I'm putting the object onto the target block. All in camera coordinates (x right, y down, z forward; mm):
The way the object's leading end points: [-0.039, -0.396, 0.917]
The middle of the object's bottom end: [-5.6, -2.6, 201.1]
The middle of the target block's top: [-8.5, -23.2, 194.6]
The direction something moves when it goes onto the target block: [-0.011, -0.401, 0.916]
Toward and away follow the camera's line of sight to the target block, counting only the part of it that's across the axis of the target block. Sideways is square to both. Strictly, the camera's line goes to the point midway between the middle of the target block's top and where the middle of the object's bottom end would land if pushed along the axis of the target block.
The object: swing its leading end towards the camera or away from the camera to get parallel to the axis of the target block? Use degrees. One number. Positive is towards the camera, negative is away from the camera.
0
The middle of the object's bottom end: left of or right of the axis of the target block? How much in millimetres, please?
right, 4 mm
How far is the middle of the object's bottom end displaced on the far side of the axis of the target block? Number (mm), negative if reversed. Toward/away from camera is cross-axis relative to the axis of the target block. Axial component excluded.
21
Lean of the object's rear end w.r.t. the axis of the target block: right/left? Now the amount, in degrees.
right, 2°
